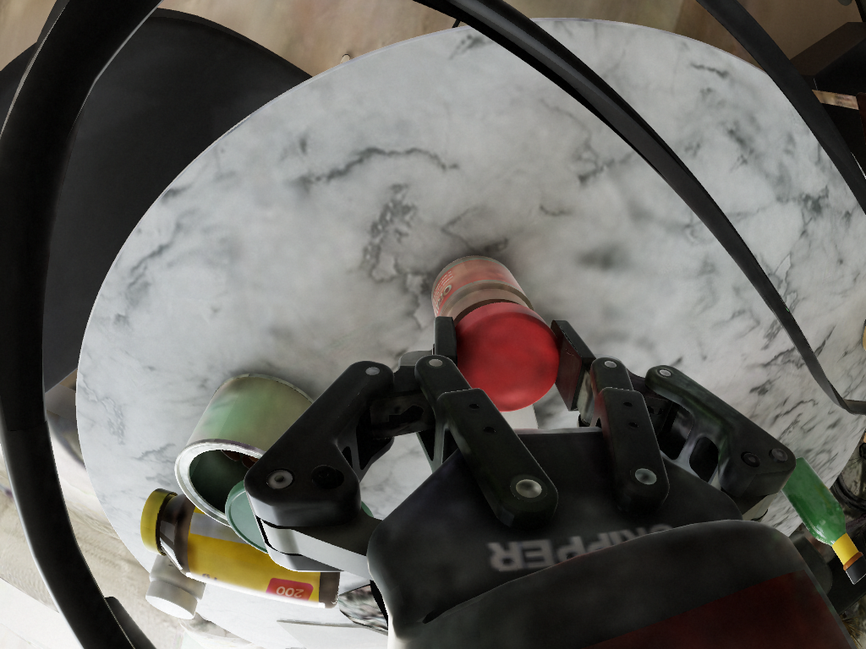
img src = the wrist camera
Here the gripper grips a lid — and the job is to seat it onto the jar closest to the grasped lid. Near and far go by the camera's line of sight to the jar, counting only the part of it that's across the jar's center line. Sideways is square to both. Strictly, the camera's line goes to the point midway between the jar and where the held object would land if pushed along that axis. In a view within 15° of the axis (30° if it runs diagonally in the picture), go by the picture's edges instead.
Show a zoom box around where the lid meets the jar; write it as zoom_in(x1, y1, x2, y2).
zoom_in(430, 270, 590, 430)
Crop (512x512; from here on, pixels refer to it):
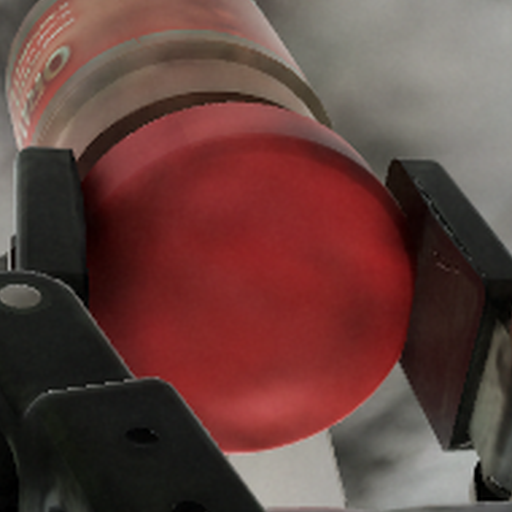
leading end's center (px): [227, 263]
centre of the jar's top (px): [206, 227]
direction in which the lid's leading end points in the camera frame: [-0.03, -0.39, 0.92]
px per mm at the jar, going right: 7.4
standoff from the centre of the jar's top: 1.05 cm
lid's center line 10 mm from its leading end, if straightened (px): [243, 308]
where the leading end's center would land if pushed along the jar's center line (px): [212, 221]

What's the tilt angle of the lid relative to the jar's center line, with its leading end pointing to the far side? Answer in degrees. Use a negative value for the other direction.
6

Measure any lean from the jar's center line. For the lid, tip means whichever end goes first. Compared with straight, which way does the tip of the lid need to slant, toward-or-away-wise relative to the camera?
Toward the camera

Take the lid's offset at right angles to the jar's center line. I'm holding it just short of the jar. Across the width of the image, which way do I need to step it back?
To the left.

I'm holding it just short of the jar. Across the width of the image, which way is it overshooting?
To the right.

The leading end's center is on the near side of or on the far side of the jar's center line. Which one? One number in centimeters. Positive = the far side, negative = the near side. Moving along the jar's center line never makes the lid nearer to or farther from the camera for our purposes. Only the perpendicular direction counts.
-0.05
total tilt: 6 degrees
